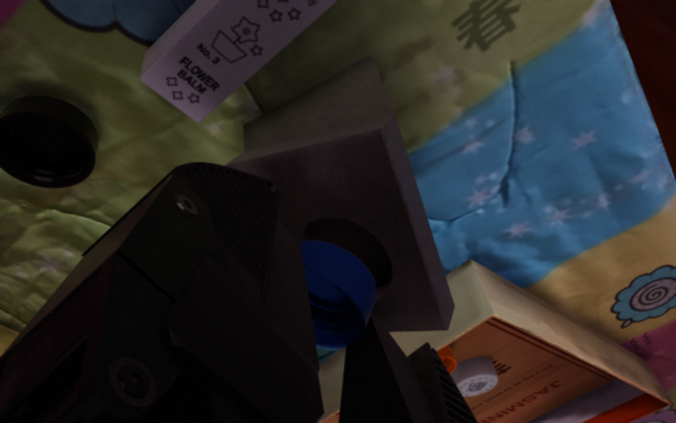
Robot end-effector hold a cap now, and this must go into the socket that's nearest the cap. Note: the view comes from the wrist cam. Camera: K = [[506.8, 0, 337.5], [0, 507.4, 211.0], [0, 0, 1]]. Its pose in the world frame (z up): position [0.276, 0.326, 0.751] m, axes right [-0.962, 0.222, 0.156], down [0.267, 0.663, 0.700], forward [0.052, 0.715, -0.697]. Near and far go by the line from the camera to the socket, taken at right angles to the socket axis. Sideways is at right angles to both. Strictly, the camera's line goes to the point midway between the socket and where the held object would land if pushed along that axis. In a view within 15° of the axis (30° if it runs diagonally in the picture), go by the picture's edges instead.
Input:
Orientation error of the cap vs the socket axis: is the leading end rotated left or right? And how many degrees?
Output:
5° left
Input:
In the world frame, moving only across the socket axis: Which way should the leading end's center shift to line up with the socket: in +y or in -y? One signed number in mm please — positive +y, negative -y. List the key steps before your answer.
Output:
Move right ≈ 0.9 mm, along [-0.66, 0.51, 0.55]
Move away from the camera ≈ 1.9 mm, along [0.61, 0.79, 0.01]
y: 0.9 × 0.51 + 1.9 × 0.79 = 2.0 mm
So: 2.0
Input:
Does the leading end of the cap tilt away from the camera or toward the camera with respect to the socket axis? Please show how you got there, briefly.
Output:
If it were straight, the cap would be seen about 43° from end-on
It's seen about 52° from end-on
Its tail end leans 52 - 43 = 9° away from the camera, so its leading end points toward the camera
So: Toward
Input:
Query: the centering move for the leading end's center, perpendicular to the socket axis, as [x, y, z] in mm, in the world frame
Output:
[0.6, 1.9, 0.5]
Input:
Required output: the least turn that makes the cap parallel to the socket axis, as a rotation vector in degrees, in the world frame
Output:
[9, 0, -5]
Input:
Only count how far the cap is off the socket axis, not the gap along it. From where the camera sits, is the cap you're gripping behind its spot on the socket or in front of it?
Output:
In front
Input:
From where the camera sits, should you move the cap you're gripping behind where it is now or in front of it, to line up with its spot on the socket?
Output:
Behind
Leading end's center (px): (329, 276)
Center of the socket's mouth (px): (341, 263)
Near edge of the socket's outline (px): (364, 228)
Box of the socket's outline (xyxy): [294, 217, 391, 305]
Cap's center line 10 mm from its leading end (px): (316, 301)
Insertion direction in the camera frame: [0.37, -0.47, 0.80]
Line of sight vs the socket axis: 41°
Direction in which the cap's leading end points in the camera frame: [0.34, -0.61, 0.71]
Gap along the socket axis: 10.3 mm
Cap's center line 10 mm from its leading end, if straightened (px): (315, 296)
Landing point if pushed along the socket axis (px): (341, 258)
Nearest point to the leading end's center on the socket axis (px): (329, 282)
